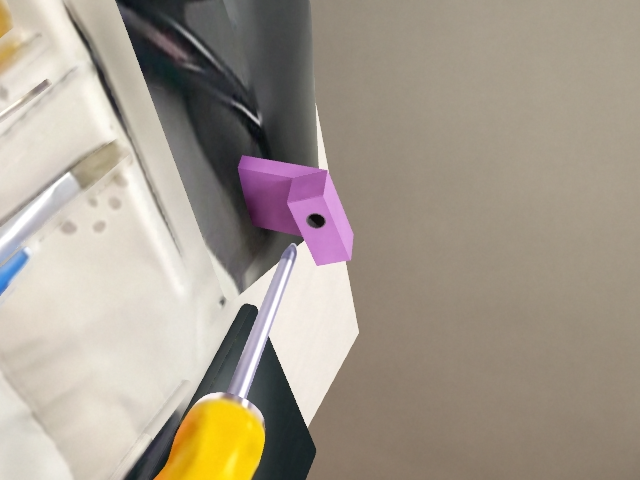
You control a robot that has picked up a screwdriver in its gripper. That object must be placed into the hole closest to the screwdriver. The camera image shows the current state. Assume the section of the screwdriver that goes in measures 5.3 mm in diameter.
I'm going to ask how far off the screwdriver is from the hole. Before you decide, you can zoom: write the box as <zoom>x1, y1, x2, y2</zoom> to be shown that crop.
<zoom>230, 200, 350, 320</zoom>
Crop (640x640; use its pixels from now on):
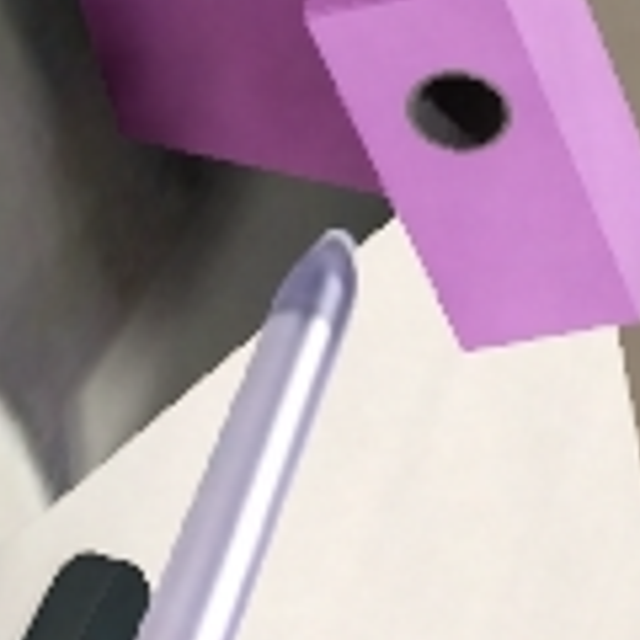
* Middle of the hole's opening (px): (458, 111)
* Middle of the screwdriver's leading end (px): (339, 242)
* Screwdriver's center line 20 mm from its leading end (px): (274, 410)
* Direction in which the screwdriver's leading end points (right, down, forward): [0.17, -0.52, 0.83]
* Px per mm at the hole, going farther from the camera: 10.8
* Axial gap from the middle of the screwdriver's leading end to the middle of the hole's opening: 12.8 mm
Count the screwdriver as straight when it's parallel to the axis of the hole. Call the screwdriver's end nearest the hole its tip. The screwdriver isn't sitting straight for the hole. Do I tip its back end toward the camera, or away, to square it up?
Away
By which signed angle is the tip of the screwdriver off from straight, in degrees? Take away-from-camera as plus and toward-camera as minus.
+8.8°
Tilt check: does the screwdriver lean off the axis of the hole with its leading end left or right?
Right
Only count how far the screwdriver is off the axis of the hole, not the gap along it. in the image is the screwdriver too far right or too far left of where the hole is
too far left
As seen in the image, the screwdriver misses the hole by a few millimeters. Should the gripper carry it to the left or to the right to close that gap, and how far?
To the right, 6.4 mm
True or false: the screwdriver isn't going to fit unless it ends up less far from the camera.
True
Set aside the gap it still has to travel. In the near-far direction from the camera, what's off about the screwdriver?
It's too far from the camera.
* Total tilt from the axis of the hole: 10.3 degrees
